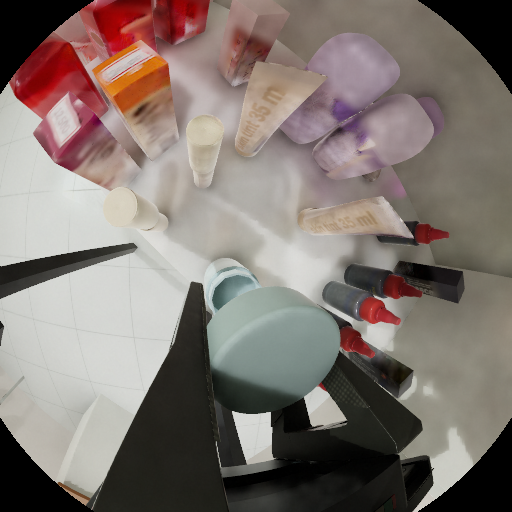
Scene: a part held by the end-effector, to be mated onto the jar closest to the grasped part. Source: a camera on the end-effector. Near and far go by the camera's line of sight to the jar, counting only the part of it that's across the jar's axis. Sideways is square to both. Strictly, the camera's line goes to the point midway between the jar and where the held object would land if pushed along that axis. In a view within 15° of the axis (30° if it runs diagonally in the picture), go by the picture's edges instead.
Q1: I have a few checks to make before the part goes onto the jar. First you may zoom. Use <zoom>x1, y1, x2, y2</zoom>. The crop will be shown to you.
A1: <zoom>140, 200, 360, 420</zoom>
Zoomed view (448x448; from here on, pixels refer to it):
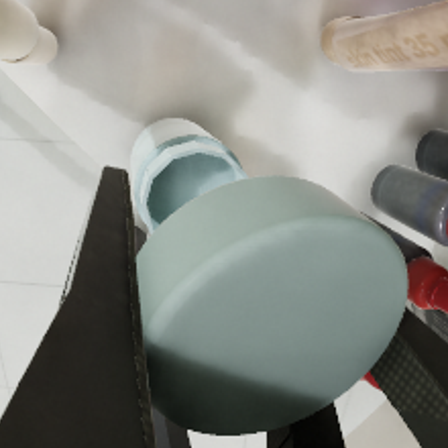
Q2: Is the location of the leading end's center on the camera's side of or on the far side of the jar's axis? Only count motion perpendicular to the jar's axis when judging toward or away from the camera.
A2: Camera's side
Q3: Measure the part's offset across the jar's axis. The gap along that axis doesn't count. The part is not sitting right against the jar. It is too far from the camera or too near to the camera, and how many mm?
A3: Too near to the camera, by 7 mm.
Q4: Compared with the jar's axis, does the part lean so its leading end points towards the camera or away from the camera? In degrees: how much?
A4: 9 degrees towards
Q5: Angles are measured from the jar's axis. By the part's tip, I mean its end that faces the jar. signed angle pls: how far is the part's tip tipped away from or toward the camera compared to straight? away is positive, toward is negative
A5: -9°
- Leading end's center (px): (250, 288)
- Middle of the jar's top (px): (198, 203)
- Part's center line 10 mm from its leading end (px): (274, 325)
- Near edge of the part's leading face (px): (193, 193)
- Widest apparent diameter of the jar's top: 111 px
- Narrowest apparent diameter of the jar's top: 103 px
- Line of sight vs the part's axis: 43 degrees
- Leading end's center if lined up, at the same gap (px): (268, 317)
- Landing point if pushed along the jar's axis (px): (187, 184)
